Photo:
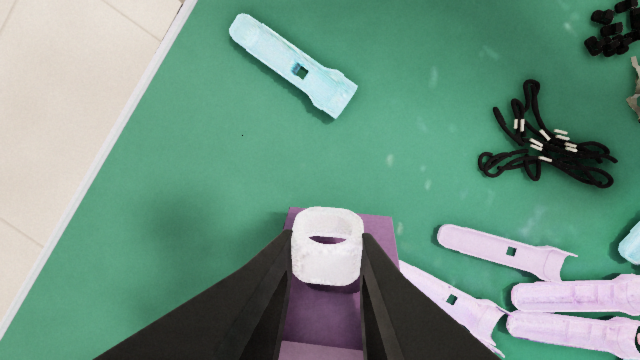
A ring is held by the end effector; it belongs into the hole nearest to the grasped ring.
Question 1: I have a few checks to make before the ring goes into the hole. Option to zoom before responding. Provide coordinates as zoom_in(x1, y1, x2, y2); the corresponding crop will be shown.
zoom_in(210, 170, 400, 360)
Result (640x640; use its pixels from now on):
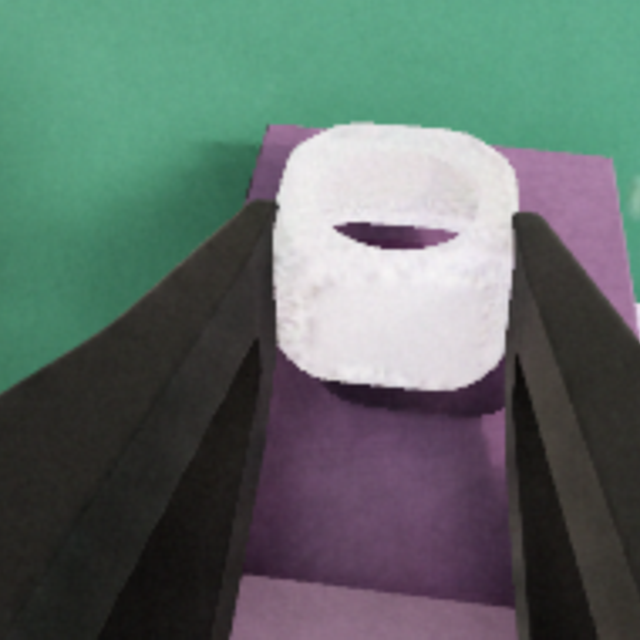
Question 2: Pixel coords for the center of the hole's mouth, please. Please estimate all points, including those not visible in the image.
(419, 319)
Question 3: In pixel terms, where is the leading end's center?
(393, 294)
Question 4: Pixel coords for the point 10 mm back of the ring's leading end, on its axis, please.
(396, 230)
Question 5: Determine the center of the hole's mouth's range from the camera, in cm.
14.2 cm
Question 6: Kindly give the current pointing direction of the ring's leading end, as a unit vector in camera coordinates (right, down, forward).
[-0.02, 0.85, 0.52]
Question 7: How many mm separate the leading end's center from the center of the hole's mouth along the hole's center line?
14.2 mm
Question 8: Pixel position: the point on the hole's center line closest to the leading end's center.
(427, 240)
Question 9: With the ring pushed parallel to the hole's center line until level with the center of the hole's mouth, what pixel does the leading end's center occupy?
(386, 376)
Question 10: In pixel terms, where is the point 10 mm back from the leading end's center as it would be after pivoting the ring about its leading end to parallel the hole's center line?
(398, 231)
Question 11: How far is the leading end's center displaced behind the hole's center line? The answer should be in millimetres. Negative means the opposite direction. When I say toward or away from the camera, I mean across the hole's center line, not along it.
-9.7
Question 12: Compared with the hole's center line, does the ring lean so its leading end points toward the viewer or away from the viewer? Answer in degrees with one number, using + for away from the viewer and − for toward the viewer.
0
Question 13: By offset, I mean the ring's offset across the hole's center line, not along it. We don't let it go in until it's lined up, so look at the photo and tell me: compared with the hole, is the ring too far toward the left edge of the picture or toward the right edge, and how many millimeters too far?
Toward the left edge, 3.5 mm
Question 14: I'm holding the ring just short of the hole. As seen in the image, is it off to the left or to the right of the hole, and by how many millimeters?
To the left, 3.5 mm
